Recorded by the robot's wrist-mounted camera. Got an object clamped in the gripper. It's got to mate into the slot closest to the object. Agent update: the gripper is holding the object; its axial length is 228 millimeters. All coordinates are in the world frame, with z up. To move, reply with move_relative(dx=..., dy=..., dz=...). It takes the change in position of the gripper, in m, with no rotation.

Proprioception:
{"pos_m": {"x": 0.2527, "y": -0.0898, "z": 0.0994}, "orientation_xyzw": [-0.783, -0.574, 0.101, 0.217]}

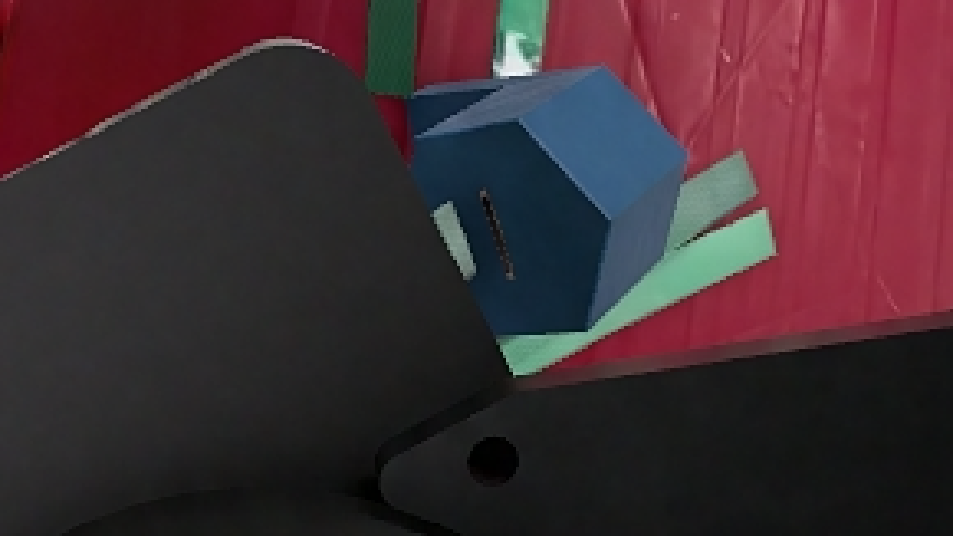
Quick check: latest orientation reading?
[-0.783, -0.574, 0.101, 0.217]

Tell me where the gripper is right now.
{"x": 0.2527, "y": -0.0898, "z": 0.0994}
